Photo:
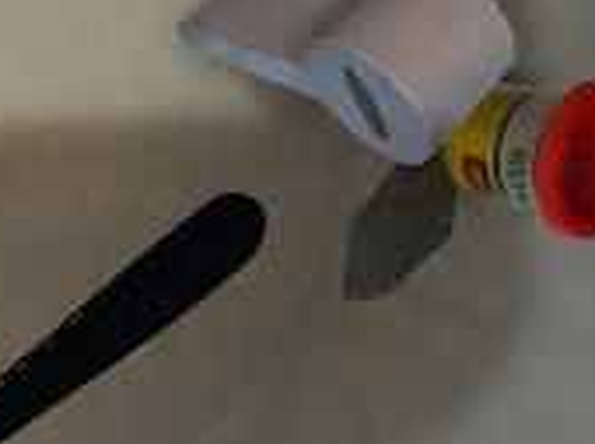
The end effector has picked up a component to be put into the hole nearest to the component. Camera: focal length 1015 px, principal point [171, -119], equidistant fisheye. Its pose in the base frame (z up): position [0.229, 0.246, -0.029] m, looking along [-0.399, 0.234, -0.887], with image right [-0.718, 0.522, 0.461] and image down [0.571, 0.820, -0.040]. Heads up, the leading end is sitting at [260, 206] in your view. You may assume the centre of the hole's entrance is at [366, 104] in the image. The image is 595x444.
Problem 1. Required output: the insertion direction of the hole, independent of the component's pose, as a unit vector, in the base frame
[-1.00, 0.00, 0.00]
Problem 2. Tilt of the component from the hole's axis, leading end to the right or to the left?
Right
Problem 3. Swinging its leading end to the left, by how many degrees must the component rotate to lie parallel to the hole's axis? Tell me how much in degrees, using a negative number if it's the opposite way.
+4
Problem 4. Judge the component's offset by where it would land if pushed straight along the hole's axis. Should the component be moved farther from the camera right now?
Yes
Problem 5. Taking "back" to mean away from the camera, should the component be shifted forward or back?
back
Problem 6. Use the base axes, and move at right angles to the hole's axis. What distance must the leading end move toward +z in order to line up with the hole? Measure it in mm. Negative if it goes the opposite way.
-3
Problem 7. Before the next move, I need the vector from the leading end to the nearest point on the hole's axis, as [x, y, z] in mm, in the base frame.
[0.0, 2.2, -2.6]
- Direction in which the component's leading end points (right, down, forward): [0.77, -0.52, 0.38]
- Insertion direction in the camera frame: [0.72, -0.57, 0.40]
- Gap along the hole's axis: 35 mm
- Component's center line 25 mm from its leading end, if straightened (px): [174, 287]
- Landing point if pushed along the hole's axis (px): [369, 98]
